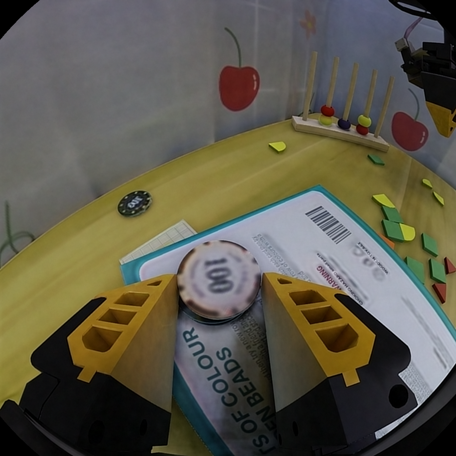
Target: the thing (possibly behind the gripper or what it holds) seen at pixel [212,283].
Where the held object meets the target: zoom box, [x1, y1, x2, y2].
[140, 190, 310, 360]
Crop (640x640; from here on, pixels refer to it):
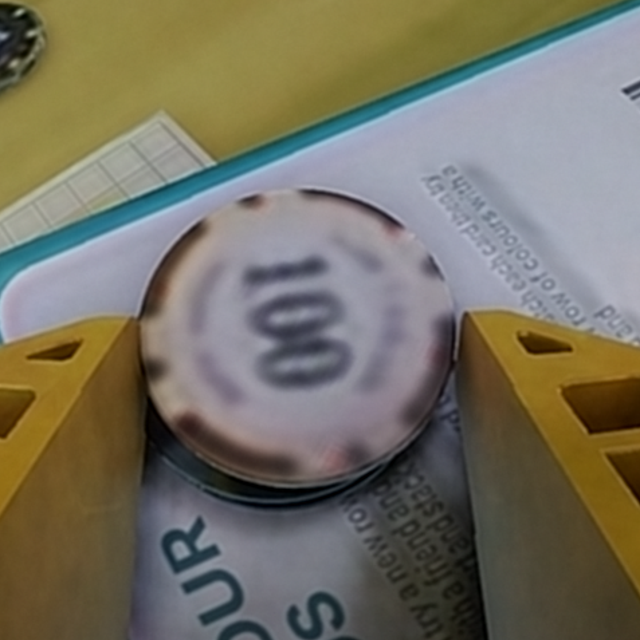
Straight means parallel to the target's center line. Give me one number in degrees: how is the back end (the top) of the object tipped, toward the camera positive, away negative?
+7°
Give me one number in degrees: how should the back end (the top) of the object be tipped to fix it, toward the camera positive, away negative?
-7°
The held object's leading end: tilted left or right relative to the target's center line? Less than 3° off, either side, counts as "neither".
neither
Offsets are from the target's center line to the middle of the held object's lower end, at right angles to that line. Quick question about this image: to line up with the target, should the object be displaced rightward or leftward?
It should be displaced leftward.
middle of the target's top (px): (272, 352)
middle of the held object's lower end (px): (296, 333)
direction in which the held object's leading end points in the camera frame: [0.01, 0.56, 0.83]
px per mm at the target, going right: 7.5
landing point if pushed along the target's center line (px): (298, 350)
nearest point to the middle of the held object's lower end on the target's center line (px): (269, 336)
